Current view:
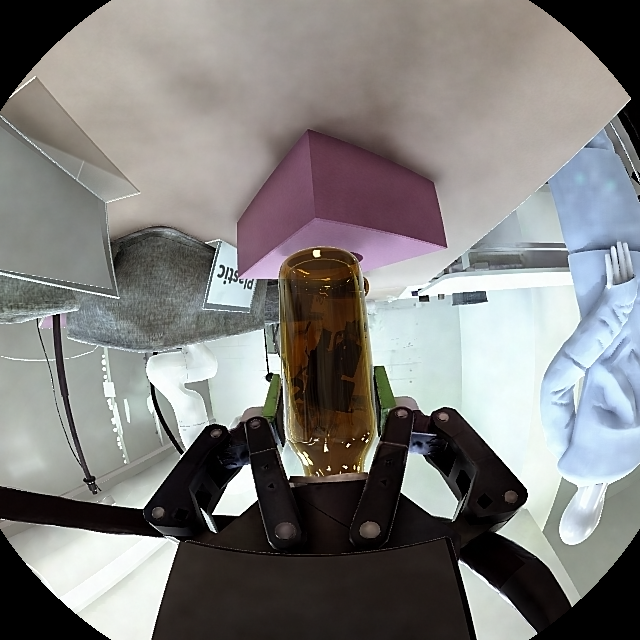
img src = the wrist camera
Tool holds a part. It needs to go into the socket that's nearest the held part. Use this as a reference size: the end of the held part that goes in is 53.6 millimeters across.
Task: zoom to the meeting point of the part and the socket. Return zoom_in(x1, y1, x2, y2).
zoom_in(90, 130, 450, 490)
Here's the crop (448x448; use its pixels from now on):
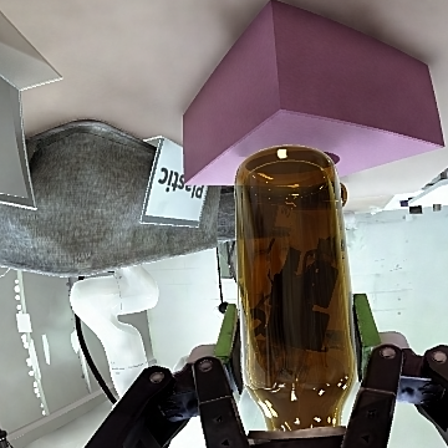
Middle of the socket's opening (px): (292, 163)
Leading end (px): (285, 167)
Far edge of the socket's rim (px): (293, 173)
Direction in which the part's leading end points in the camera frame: [-0.07, -0.96, 0.28]
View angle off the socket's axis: 76 degrees
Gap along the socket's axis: 9.2 mm
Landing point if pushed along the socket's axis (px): (284, 150)

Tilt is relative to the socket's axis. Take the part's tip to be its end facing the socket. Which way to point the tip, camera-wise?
Toward the camera.

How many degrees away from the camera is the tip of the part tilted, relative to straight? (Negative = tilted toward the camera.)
15°

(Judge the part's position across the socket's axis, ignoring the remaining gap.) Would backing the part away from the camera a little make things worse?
No

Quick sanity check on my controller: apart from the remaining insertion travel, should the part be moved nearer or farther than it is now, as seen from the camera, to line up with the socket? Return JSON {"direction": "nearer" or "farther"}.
{"direction": "farther"}
